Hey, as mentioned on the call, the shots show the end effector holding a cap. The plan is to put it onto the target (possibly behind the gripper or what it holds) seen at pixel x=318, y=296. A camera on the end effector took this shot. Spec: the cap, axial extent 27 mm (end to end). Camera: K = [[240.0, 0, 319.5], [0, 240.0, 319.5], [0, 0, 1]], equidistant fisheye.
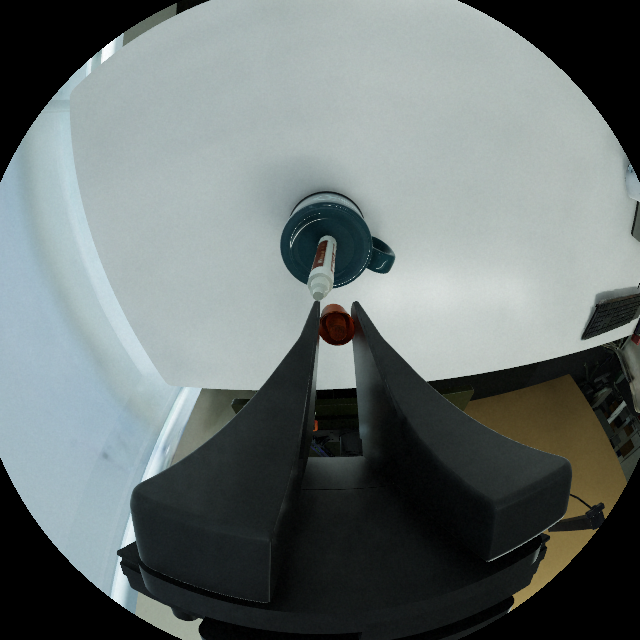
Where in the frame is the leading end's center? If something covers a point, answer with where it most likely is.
(334, 315)

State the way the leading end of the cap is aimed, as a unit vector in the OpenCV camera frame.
[0.04, -0.34, 0.94]

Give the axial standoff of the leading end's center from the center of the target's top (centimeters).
1.10

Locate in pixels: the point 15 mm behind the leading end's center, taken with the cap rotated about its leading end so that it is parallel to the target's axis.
(334, 331)

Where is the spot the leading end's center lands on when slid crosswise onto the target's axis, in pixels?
(317, 305)

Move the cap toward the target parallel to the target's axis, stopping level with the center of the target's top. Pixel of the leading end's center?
(333, 305)

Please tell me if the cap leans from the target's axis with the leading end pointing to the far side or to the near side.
far side

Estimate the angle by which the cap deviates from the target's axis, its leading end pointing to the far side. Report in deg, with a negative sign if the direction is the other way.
15

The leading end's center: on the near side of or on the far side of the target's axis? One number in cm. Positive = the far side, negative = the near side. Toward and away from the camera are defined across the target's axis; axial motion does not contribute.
0.64

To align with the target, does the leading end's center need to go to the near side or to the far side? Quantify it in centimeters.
0.64 cm to the near side
